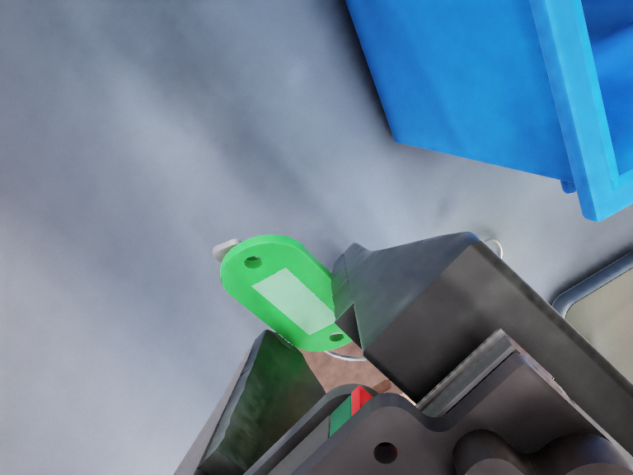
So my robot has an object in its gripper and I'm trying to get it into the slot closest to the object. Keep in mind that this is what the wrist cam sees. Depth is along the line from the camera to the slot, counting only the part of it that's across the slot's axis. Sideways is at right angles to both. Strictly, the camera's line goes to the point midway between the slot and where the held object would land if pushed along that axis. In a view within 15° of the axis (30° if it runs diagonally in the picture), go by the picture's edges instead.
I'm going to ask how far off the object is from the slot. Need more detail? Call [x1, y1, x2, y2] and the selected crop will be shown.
[210, 165, 520, 475]
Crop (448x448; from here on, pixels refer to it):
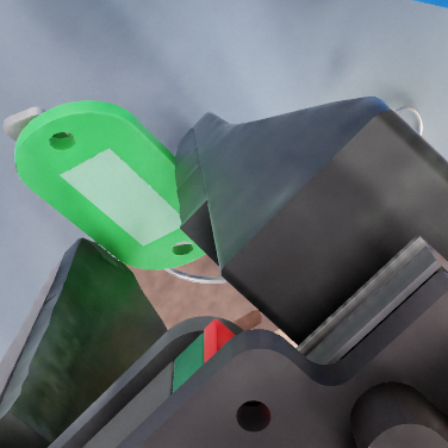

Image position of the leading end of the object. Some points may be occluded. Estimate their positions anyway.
(225, 280)

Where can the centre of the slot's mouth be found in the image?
(220, 338)

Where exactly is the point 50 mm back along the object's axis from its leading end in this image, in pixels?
(75, 157)

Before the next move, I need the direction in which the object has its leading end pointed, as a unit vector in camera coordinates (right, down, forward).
[0.54, 0.54, 0.65]

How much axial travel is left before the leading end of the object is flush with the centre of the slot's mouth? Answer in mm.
14.3 mm

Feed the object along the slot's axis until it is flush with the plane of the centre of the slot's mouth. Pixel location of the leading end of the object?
(256, 309)

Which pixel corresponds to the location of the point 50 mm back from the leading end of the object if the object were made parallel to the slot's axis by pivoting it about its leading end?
(82, 152)

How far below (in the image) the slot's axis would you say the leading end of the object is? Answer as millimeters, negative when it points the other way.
-9.7

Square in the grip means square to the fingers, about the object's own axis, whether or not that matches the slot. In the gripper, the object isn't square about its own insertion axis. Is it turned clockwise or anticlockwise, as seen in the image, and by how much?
clockwise, 35°

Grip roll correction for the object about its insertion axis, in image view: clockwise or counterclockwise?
counterclockwise

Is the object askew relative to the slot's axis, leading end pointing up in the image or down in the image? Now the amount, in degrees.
Up, 1°

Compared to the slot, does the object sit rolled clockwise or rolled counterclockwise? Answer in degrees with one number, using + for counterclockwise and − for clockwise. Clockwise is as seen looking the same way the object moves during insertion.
-24

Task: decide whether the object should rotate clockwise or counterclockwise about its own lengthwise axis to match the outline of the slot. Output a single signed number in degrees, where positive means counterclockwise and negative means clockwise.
24

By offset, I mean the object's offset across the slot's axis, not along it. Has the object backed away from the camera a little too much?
No

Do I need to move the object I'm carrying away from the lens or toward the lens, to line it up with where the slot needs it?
I need to move it away from the lens.

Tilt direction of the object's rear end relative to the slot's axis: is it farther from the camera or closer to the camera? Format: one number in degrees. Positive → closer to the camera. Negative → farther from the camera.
-1

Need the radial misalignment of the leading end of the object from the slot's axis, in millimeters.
10.1 mm
